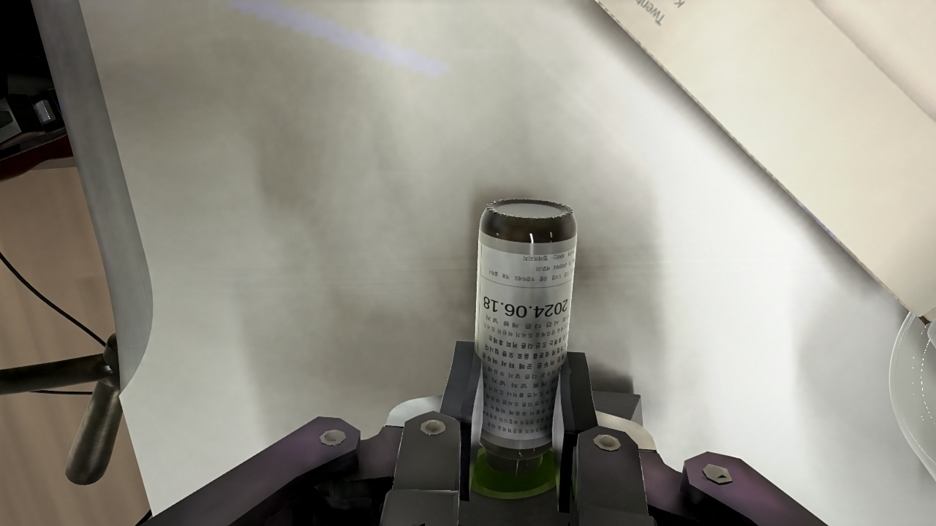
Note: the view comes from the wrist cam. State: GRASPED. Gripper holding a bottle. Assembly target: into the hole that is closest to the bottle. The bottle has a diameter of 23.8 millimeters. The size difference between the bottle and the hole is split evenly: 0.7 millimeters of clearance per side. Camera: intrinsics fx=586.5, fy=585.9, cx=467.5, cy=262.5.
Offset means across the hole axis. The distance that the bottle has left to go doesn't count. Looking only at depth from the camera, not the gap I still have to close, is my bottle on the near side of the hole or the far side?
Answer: It's on the near side.
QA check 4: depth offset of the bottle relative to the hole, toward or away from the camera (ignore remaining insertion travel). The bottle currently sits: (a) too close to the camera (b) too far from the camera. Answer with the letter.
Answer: a
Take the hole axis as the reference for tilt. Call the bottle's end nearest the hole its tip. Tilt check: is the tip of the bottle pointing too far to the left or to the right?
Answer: left
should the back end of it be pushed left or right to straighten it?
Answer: left
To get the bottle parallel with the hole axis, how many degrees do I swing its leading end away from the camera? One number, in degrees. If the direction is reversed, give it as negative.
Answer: -7
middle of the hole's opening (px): x=514, y=466
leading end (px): x=513, y=456
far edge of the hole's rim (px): x=512, y=443
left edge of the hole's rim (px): x=471, y=470
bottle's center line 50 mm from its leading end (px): x=523, y=290
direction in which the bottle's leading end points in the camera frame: [-0.03, 0.95, 0.32]
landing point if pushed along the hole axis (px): x=515, y=469
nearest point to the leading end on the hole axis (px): x=513, y=453
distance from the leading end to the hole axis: 1.5 mm
